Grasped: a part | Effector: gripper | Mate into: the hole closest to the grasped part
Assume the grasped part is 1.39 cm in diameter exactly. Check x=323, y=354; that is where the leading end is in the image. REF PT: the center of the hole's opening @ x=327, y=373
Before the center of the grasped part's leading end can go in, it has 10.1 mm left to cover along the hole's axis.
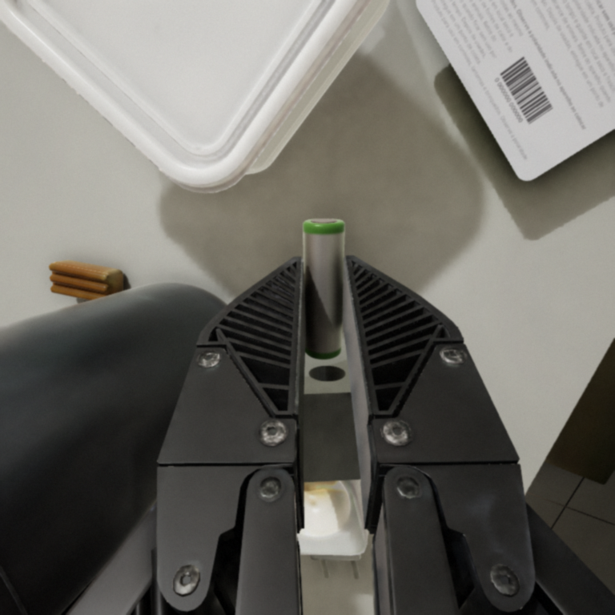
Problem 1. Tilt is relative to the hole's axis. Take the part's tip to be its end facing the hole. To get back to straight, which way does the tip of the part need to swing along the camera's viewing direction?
Toward the camera

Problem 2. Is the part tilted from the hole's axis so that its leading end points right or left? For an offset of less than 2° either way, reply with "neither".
neither

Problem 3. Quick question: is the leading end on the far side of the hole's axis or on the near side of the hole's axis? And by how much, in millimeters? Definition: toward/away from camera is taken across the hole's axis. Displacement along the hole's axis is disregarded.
Near side, 4.7 mm

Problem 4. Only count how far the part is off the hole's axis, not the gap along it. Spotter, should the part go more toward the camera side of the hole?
No
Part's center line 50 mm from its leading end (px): x=323, y=221
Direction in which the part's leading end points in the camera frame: [0.01, 0.93, 0.37]
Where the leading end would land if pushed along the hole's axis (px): x=323, y=378
